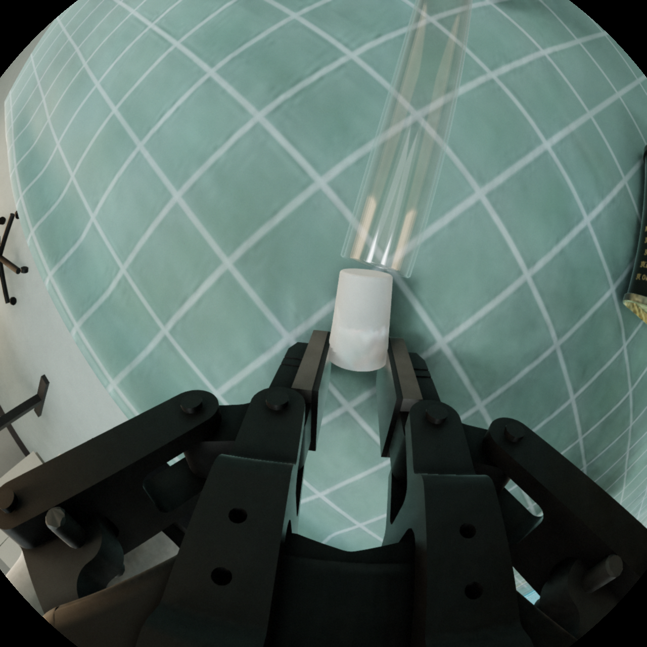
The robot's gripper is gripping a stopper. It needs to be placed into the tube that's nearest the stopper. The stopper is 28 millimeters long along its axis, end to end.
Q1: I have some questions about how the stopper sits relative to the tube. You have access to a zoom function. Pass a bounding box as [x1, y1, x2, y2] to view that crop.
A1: [270, 220, 440, 390]
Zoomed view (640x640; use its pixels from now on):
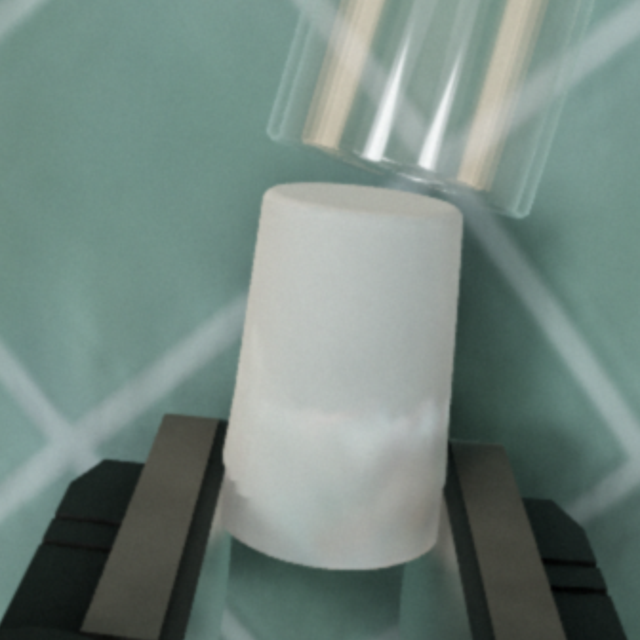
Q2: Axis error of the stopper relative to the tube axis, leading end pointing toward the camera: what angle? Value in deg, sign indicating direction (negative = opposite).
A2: 4
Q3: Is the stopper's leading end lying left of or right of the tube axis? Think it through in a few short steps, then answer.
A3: Leading end at (364, 196), tube at (396, 173)
Gap along the axis ≈ 2.8 mm
Pushed straight in, it lands at (374, 162)
Its miss has a component of 24.5 px left
Scale that way ≈ 13.27 px/mm
Offset = 24.5 / 13.27 = 1.8 mm
Answer: Left
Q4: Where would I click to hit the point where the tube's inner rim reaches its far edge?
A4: (397, 168)
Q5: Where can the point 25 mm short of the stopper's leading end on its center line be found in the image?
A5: (331, 487)
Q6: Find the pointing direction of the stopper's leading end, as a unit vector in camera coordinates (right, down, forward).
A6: [0.07, -0.94, -0.32]
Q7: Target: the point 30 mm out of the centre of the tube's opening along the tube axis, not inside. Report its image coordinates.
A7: (277, 540)
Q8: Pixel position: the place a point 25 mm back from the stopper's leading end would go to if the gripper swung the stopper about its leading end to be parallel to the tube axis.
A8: (273, 481)
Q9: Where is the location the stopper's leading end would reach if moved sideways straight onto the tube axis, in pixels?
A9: (385, 210)
